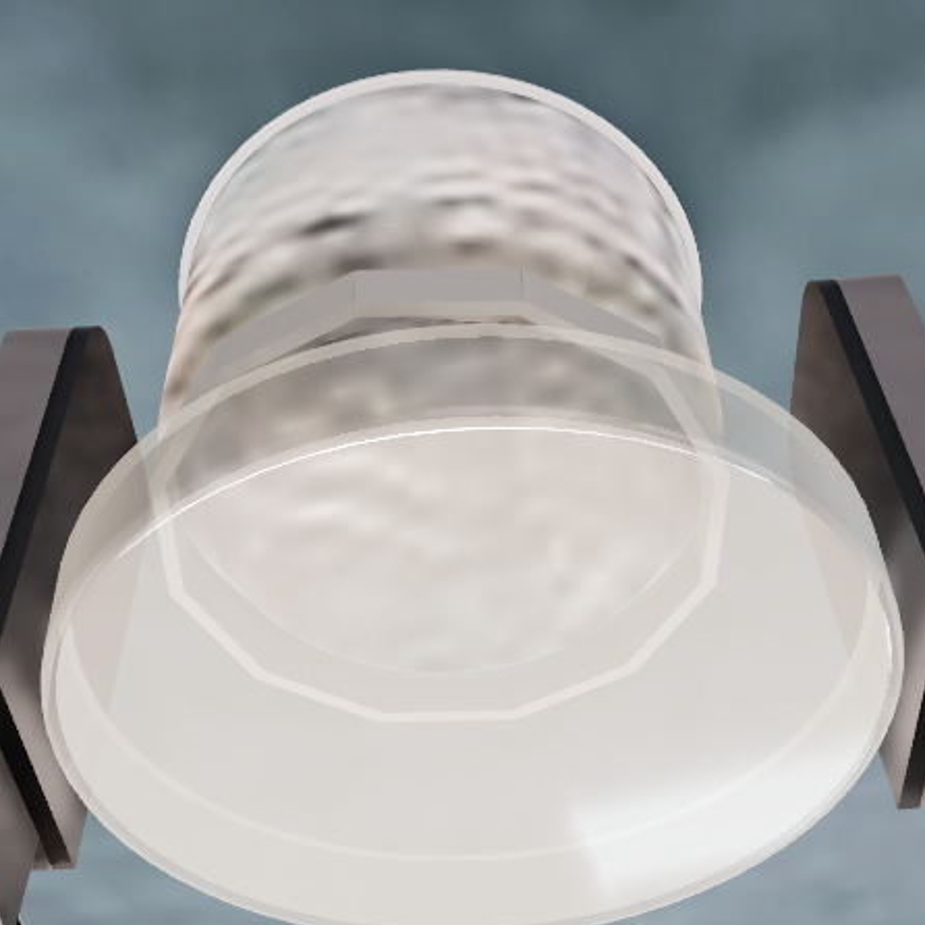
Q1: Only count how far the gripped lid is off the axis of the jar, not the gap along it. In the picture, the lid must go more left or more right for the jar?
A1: More left

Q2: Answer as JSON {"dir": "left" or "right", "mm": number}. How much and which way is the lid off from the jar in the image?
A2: {"dir": "right", "mm": 2}

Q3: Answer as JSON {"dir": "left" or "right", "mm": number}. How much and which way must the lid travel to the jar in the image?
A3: {"dir": "left", "mm": 2}

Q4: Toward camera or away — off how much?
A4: 14 mm toward the camera.

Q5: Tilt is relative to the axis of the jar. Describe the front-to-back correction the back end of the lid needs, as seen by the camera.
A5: Leaning toward the camera

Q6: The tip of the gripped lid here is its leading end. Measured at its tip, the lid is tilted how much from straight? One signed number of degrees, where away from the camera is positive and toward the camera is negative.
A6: -3.9°
